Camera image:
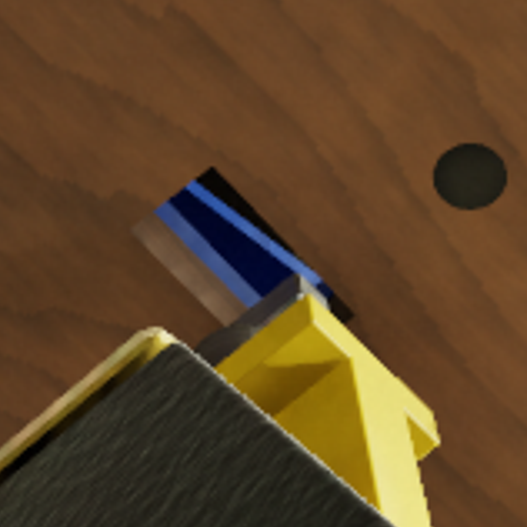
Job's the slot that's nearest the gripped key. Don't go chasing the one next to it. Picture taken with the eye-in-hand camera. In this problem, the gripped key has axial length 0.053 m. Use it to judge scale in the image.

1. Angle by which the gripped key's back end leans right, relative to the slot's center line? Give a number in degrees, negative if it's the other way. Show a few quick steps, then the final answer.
Leading end at (237, 346)
10 mm back along its center line: (243, 416)
If it were straight, that would be at (225, 417)
The difference has a component of 16.6 px right
At about 13.39 px/mm, that's 16.6 / 13.39 = 1.2 mm
Its back end leans asin(1.2 / 10) = 7° that way, so its leading end points left
=> 7

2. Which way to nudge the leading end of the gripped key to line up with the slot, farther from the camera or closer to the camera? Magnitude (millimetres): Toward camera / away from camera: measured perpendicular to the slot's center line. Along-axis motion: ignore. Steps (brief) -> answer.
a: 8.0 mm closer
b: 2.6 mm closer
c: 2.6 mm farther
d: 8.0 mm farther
Leading end at (237, 346), slot at (243, 272)
Gap along the axis ≈ 7.1 mm
Pushed straight in, it lands at (244, 300)
Its miss has a component of 27.7 px farther from the camera
Scale that way ≈ 10.51 px/mm
Offset = 27.7 / 10.51 = 2.6 mm
=> b

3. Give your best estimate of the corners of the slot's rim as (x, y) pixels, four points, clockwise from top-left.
(131, 228), (211, 167), (354, 315), (274, 373)

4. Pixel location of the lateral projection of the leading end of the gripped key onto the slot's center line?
(236, 317)
